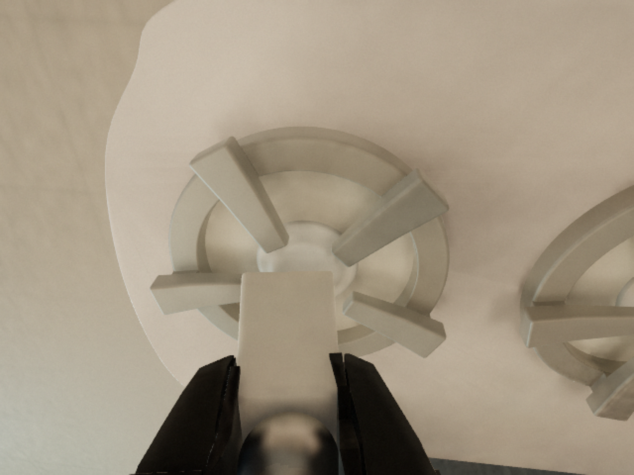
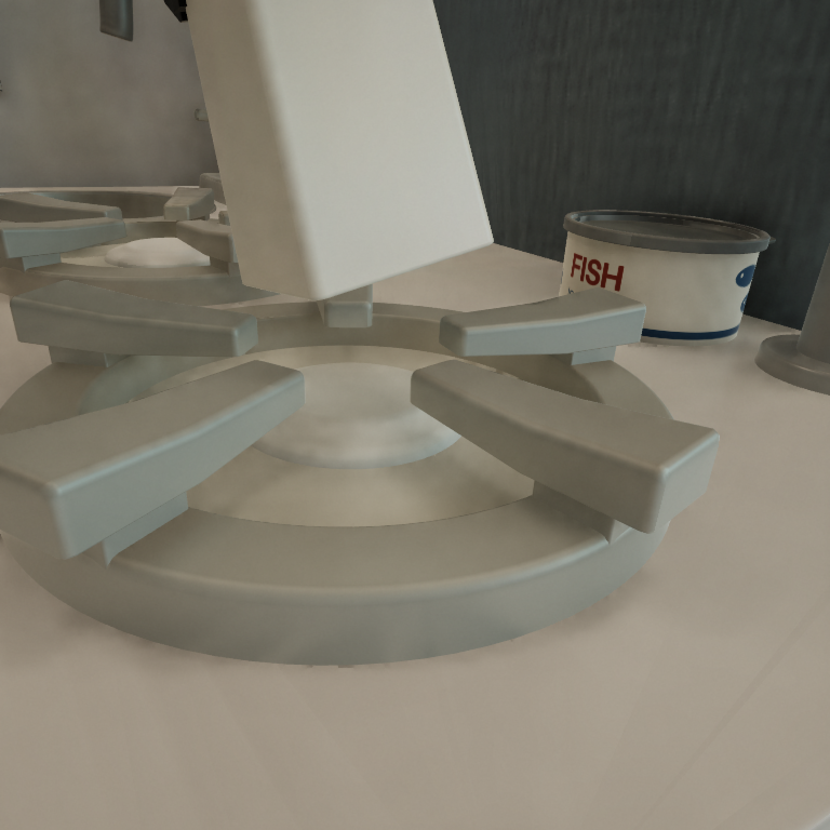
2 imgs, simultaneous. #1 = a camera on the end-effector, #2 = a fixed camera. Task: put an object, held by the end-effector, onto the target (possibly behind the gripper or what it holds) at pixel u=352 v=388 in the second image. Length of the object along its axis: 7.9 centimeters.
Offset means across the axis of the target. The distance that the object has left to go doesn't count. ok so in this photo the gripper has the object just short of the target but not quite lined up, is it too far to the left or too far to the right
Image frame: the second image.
too far to the right
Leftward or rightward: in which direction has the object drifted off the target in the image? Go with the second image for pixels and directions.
Rightward
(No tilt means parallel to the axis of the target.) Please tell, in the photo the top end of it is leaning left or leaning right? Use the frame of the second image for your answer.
left
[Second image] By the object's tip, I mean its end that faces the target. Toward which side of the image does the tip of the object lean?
Right
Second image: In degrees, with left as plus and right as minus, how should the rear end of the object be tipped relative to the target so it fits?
-14°
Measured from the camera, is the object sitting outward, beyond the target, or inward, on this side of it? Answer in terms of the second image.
Inward
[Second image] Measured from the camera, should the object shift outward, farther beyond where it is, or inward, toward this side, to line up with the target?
Outward
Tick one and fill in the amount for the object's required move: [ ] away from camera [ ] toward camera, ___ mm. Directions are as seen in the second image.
Away from camera, 4 mm
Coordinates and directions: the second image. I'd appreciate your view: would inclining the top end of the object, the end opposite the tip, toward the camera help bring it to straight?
Yes
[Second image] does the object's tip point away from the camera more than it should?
no
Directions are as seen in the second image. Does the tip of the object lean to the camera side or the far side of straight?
It leans to the camera side, by 3°.
